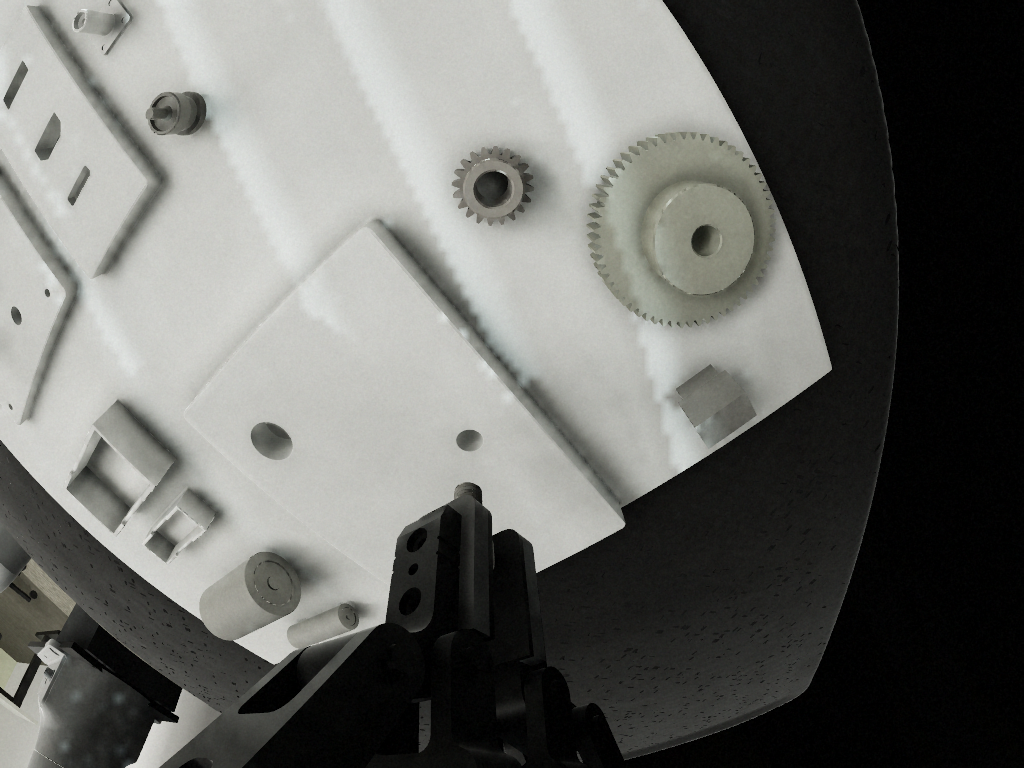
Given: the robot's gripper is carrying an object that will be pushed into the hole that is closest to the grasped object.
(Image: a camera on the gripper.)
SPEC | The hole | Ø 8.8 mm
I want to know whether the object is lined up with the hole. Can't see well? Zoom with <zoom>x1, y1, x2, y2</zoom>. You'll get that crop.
<zoom>430, 410, 540, 520</zoom>
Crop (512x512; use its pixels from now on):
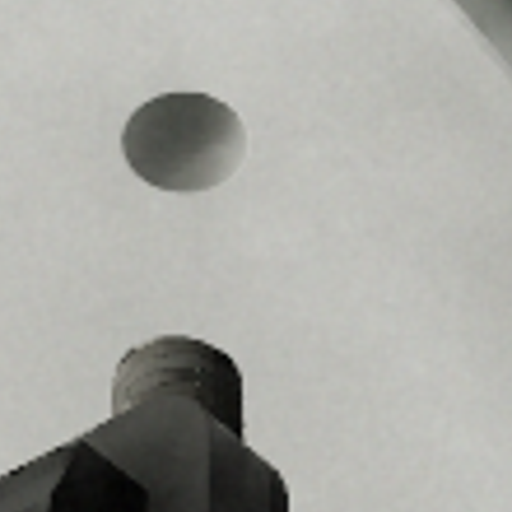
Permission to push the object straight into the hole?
Yes. It's lined up and straight, so guide it straight in.
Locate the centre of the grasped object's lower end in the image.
(177, 378)
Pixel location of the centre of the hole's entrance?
(185, 144)
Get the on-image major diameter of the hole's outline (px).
123 px
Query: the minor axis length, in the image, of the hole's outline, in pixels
99 px
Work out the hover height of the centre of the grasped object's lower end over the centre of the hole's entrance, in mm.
25.5 mm
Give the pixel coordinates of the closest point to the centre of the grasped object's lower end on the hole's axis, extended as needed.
(180, 378)
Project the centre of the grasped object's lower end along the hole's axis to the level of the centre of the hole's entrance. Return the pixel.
(182, 144)
